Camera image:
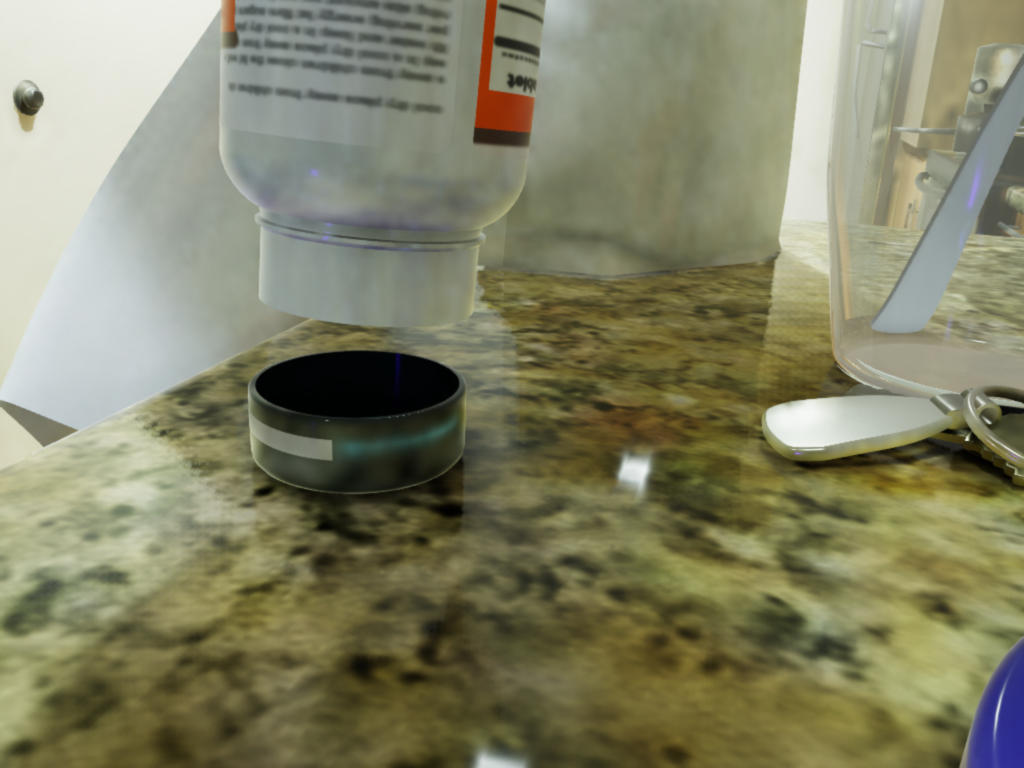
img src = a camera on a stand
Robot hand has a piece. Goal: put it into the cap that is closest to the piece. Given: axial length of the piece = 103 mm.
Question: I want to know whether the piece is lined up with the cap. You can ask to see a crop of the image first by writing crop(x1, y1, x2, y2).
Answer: crop(0, 0, 630, 630)
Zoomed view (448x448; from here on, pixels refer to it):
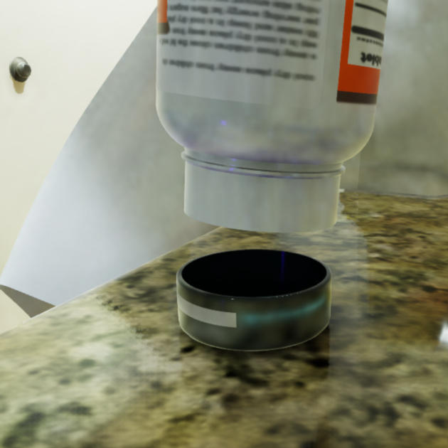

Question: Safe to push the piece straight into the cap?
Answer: Not yet. Swing the piece's top 4° left and 2° toward the camera, pivoting on its lower end. Move the piece 1.7 mm left and 4.7 mm away from the camera. Then push it straight in.

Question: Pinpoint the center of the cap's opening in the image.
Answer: (255, 270)

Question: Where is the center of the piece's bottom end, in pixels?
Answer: (261, 214)

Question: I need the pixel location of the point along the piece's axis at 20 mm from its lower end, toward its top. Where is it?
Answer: (266, 131)

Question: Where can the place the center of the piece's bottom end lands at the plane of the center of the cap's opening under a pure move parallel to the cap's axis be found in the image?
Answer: (262, 276)

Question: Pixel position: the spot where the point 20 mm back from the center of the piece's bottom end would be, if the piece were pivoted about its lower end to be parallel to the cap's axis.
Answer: (261, 131)

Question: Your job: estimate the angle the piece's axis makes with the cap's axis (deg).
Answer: 5°
